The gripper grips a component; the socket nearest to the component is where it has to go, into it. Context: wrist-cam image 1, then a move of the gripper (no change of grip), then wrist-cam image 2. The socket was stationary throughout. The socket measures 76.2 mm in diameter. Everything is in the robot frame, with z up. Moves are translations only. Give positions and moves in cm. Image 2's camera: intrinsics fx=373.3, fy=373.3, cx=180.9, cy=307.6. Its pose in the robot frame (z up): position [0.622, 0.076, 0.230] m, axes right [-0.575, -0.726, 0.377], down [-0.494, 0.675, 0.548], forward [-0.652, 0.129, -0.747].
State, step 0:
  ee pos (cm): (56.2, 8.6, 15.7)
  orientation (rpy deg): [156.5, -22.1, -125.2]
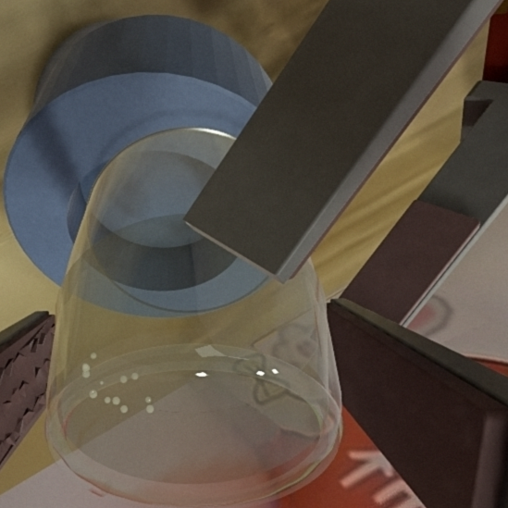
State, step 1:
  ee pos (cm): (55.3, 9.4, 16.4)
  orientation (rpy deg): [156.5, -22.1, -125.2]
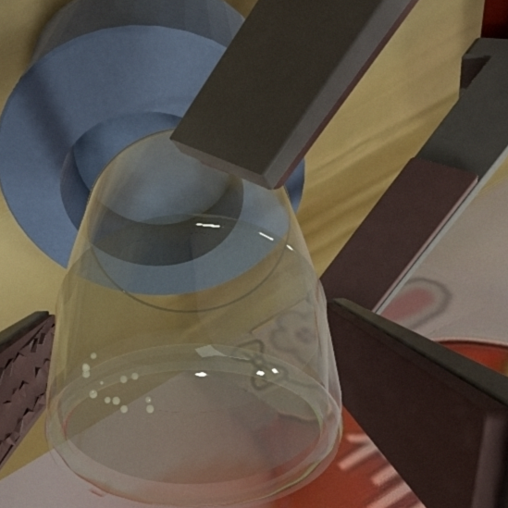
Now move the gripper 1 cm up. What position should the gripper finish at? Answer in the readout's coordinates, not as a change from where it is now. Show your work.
Now at (55.3, 9.4, 16.4)
Move by (0.0, 0.0, 1.0)
x: 55.3 + 0.0 = 55.3
y: 9.4 + 0.0 = 9.4
z: 16.4 + 1.0 = 17.4
So: (55.3, 9.4, 17.4)

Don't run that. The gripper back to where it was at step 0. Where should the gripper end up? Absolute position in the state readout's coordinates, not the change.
(56.2, 8.6, 15.7)
